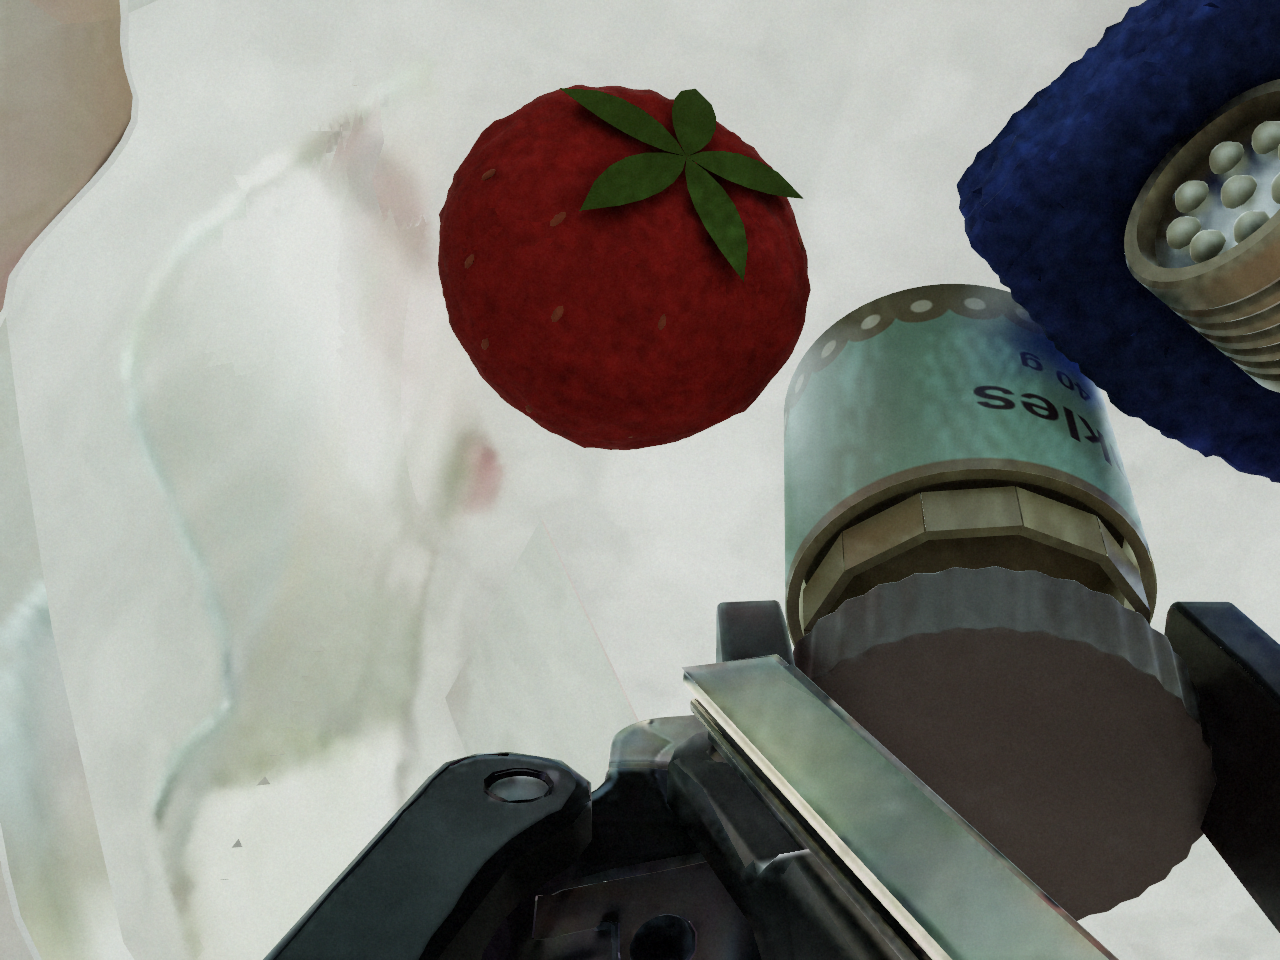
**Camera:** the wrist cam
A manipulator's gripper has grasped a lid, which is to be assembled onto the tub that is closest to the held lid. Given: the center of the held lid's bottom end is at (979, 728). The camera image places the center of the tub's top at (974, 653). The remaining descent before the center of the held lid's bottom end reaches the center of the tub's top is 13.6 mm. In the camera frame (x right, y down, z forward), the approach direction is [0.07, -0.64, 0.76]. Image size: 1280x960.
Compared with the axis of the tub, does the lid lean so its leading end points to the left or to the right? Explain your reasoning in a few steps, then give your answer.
Leading end at (979, 728)
10 mm back along its center line: (982, 794)
If it were straight, that would be at (988, 799)
The difference has a component of 5.4 px to the left
At about 9.25 px/mm, that's 5.4 / 9.25 = 0.6 mm
Its rear end leans asin(0.6 / 10) = 3° that way, so its leading end points to the right
Answer: right

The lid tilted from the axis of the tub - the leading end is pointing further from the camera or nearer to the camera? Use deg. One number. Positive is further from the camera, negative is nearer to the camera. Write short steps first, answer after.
Leading end at (979, 728)
10 mm back along its center line: (982, 794)
If it were straight, that would be at (988, 799)
The difference has a component of 5.1 px nearer to the camera
At about 5.63 px/mm, that's 5.1 / 5.63 = 0.9 mm
Its rear end leans asin(0.9 / 10) = 5° that way, so its leading end points further from the camera
Answer: 5

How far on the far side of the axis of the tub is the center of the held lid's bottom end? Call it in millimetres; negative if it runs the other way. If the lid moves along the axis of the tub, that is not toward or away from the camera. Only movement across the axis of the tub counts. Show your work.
Leading end at (979, 728), tub at (974, 653)
Gap along the axis ≈ 13.6 mm
Pushed straight on, it lands at (966, 643)
Its miss has a component of 10.9 px nearer to the camera
Scale that way ≈ 5.55 px/mm
Offset = 10.9 / 5.55 = 2.0 mm
Answer: -2.0
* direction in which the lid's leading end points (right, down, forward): [0.15, -0.58, 0.80]
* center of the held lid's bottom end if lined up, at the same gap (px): (986, 739)
